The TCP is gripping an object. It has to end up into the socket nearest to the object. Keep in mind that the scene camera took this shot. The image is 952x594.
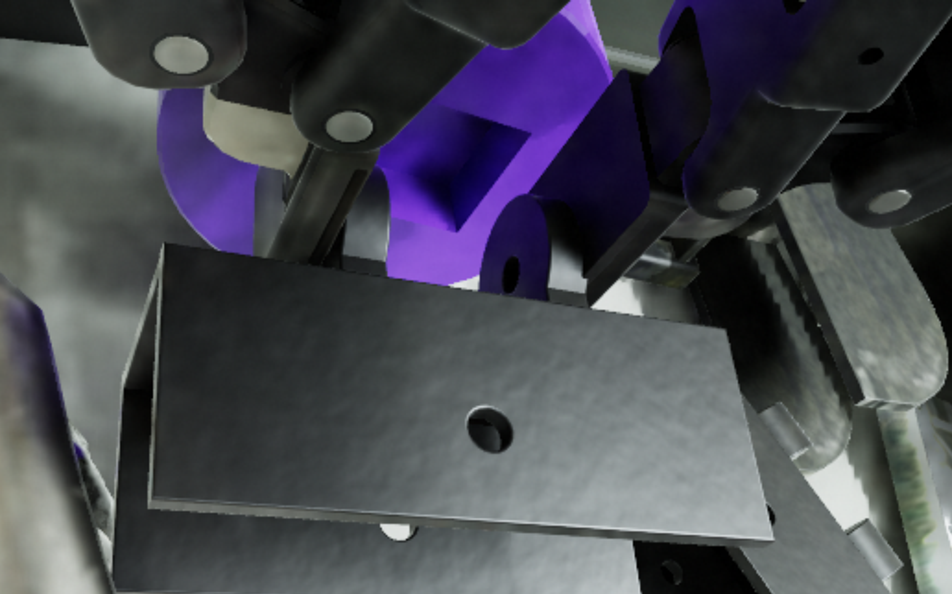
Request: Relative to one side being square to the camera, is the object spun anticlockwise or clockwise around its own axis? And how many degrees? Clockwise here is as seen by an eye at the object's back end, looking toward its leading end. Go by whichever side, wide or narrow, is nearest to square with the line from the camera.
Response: Clockwise, 24.4 degrees
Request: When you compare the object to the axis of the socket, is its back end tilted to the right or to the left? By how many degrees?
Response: Left, 3.5 degrees
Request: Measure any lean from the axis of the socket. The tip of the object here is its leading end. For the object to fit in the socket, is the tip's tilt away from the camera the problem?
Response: No
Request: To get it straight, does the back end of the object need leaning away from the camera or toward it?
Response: Toward the camera
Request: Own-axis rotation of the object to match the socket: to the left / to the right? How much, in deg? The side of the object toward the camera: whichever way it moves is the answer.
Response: Right, 6.1 degrees
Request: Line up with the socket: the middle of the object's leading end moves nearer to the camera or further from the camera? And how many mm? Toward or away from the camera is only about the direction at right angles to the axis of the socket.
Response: Further, 7 mm
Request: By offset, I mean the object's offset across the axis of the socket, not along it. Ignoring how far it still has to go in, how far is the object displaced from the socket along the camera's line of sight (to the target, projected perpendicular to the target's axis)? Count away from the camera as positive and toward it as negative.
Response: -7 mm
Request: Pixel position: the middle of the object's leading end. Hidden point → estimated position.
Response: [432, 195]
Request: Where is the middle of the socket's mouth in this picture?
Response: [393, 157]
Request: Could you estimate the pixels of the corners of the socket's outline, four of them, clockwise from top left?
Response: [314, 66], [532, 133], [457, 233], [254, 182]
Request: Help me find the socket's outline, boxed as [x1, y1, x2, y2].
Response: [254, 66, 532, 233]
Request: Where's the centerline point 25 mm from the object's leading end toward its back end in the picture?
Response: [444, 341]
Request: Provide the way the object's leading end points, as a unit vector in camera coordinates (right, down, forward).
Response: [-0.08, -0.88, 0.46]
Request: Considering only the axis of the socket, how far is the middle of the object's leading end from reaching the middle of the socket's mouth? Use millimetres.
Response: 15 mm
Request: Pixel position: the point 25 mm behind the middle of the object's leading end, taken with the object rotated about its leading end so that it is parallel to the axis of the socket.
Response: [454, 330]
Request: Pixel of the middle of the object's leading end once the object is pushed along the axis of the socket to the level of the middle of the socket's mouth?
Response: [420, 123]
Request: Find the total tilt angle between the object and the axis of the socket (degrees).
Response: 6.5 degrees
